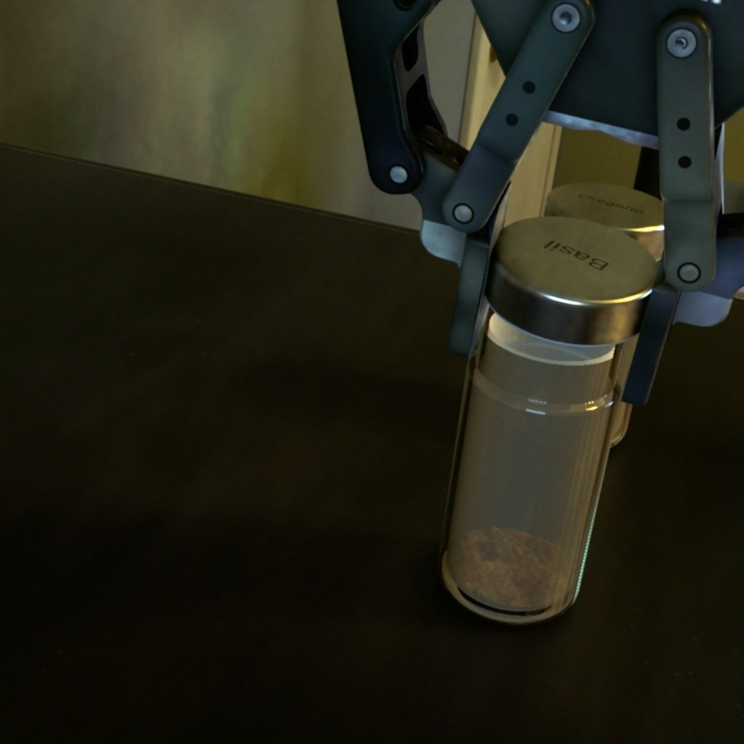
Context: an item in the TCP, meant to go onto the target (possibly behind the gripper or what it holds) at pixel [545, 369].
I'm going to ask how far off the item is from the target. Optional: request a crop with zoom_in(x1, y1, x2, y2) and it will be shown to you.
zoom_in(380, 140, 710, 470)
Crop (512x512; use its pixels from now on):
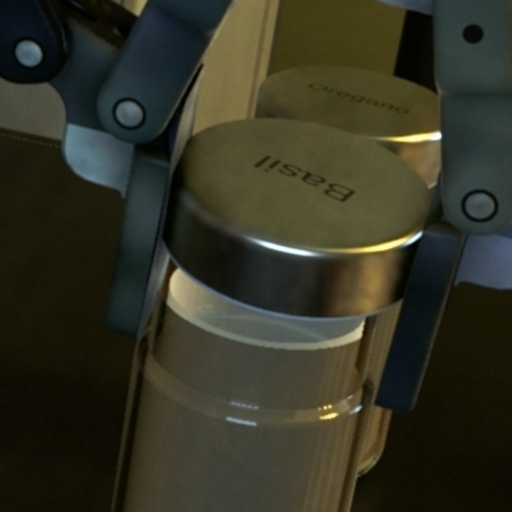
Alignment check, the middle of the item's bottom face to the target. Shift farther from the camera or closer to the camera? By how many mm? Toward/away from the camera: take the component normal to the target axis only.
farther, 10 mm
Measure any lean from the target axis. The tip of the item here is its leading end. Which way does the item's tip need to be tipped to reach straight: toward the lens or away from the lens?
Toward the lens, by 6°.
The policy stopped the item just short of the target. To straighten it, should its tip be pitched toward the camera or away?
Its tip should be pitched toward the camera.
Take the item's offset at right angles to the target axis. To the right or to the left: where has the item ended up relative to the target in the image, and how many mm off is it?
To the right, 2 mm
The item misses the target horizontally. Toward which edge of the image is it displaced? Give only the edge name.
right
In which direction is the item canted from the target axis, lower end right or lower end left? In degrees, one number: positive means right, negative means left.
-2
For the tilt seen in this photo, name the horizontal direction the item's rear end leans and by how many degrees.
Right, 2°
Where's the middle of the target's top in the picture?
(256, 355)
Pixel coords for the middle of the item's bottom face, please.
(288, 249)
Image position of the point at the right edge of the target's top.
(375, 376)
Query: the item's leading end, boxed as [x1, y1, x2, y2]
[161, 183, 417, 322]
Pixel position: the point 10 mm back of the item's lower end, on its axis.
(299, 198)
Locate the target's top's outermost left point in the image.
(140, 334)
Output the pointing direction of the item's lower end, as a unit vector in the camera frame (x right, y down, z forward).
[-0.10, 0.81, 0.58]
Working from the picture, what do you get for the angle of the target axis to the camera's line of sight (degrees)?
63°
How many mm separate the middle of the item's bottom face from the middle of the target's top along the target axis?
26 mm
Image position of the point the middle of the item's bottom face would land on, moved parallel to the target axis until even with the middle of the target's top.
(263, 382)
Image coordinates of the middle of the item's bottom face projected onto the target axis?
(280, 224)
